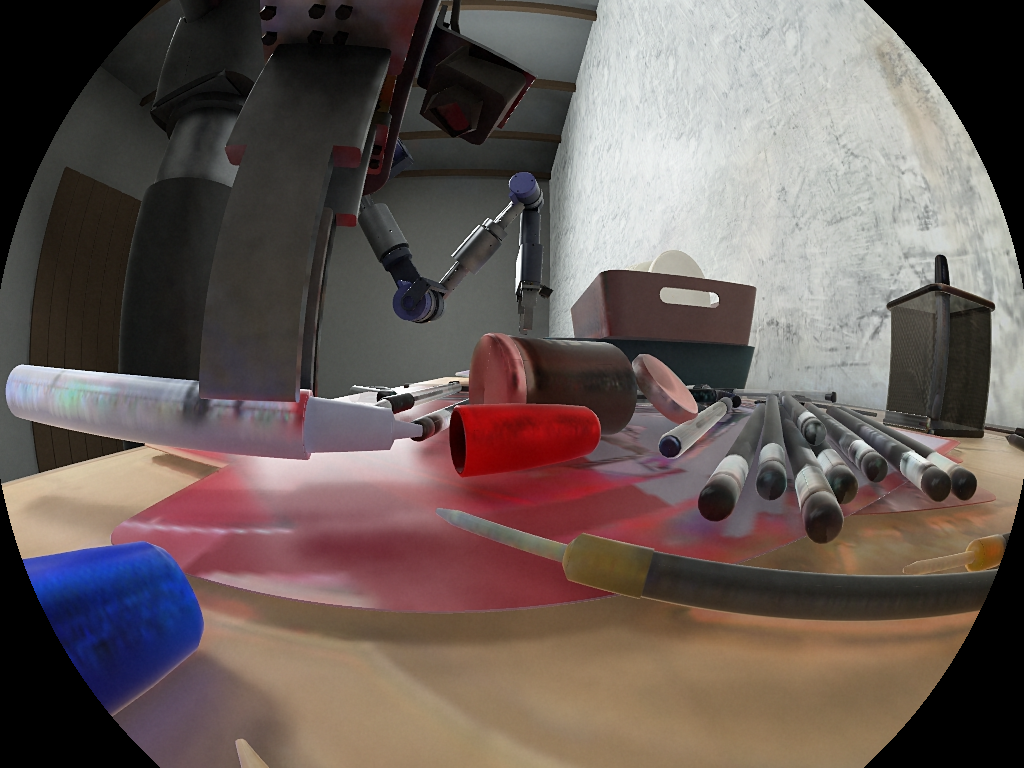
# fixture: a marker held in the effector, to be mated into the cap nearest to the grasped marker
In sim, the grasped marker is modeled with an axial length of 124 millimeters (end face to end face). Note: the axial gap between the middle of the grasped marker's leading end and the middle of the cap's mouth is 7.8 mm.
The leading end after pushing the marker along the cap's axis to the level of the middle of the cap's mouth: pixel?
(456, 429)
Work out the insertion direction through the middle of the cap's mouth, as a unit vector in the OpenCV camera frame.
[0.92, -0.01, 0.40]
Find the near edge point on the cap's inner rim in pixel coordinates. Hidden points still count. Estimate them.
(465, 441)
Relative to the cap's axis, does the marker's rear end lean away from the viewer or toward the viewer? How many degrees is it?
Away, 1 degree
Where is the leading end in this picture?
(421, 430)
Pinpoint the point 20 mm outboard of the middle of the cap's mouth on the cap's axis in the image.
(366, 446)
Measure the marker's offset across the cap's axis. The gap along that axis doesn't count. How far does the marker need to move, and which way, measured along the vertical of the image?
3 mm toward the bottom
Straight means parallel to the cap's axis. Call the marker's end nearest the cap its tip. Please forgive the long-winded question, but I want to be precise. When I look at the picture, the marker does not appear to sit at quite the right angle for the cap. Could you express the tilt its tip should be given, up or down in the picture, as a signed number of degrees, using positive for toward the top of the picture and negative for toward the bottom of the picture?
+5°
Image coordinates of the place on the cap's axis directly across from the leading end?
(422, 443)
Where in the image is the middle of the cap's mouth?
(457, 441)
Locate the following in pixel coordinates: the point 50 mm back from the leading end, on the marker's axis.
(203, 415)
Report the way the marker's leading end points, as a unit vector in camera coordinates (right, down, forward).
[0.92, 0.07, 0.38]
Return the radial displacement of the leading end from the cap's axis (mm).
3 mm
